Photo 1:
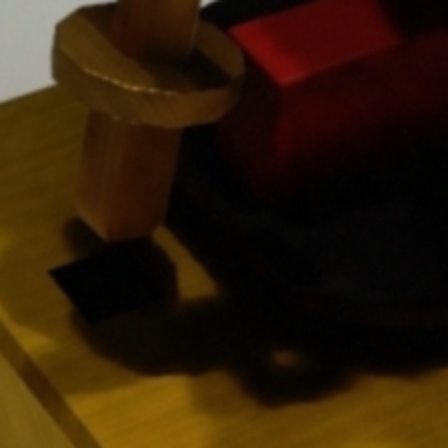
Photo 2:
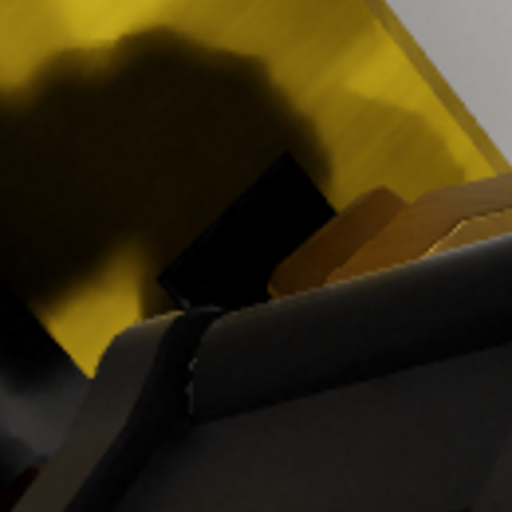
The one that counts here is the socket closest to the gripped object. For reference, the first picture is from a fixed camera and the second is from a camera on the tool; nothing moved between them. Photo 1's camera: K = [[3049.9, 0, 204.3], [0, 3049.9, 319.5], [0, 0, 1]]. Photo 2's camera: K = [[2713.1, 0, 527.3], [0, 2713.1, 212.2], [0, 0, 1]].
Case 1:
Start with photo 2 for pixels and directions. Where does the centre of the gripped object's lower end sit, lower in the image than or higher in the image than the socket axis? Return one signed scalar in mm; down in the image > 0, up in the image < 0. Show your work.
Leading end at (349, 274), socket at (278, 282)
Gap along the axis ≈ 11.8 mm
Pushed straight in, it lands at (265, 259)
Its miss has a component of 20.4 px up in the image
Scale that way ≈ 16.02 px/mm
Offset = 20.4 / 16.02 = 1.3 mm
Answer: -1.3
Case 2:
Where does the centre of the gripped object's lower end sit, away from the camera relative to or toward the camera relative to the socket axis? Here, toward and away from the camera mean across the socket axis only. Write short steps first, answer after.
Photo 2: leading end at (349, 274), socket at (278, 282)
Photo 1: leading end at (115, 226), socket at (106, 284)
Let g be the gap along the axis, d the offset away from photo 2's camera, and s the offset downward in photo 2
s ≈ -1.3 mm
In photo 2 it looks 3.9 mm out along the axis: 0.43 g + 0.9 d + 0.01 s = 3.9
In photo 1 it looks 7.6 mm out along the axis: 0.74 g + 0.23 d + 0.64 s = 7.6
Solving: g = 11.8 mm, d = -1.3 mm
Answer: toward
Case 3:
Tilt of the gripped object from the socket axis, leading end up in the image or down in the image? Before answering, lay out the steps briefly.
Leading end at (349, 274)
10 mm back along its center line: (414, 326)
If it were straight, that would be at (429, 288)
The difference has a component of 39.5 px down in the image
At about 18.05 px/mm, that's 39.5 / 18.05 = 2.2 mm
Its back end leans asin(2.2 / 10) = 13° that way, so its leading end points up in the image
Answer: up
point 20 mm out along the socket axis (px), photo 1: (113, 170)
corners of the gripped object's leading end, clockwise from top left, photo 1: (73, 216), (124, 207), (157, 237), (106, 247)
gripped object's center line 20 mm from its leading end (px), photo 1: (141, 94)
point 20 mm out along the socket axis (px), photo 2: (429, 311)
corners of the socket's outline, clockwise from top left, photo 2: (166, 279), (286, 162), (385, 286), (271, 402)
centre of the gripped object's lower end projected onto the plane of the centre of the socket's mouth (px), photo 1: (111, 292)
